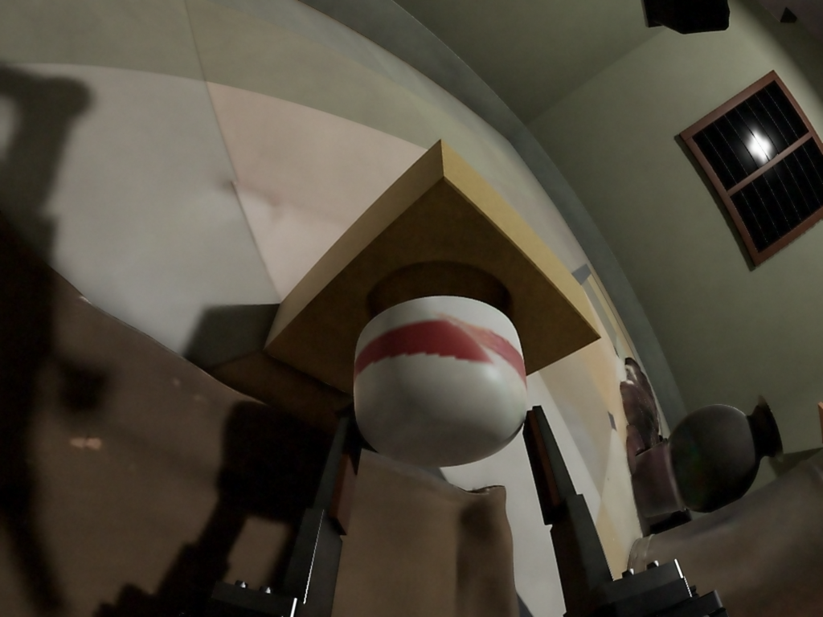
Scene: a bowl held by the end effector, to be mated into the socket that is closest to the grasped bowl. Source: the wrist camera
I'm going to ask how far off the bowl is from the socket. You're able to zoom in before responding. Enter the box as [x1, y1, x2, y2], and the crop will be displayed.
[270, 180, 600, 510]
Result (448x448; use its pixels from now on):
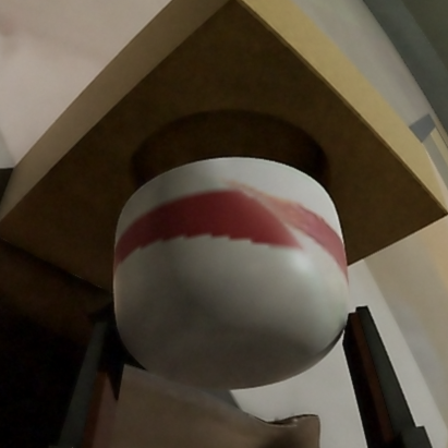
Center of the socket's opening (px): (228, 189)
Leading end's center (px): (227, 234)
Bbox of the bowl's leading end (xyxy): [118, 155, 335, 289]
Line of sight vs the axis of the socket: 48.6°
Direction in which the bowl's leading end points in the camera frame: [-0.01, -0.72, 0.69]

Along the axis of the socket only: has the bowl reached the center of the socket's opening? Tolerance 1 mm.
No
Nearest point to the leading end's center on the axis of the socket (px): (229, 233)
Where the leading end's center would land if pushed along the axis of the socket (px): (227, 190)

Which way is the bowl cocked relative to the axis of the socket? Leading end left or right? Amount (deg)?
3.2° left

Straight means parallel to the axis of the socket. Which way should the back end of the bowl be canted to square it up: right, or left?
It should be canted left.
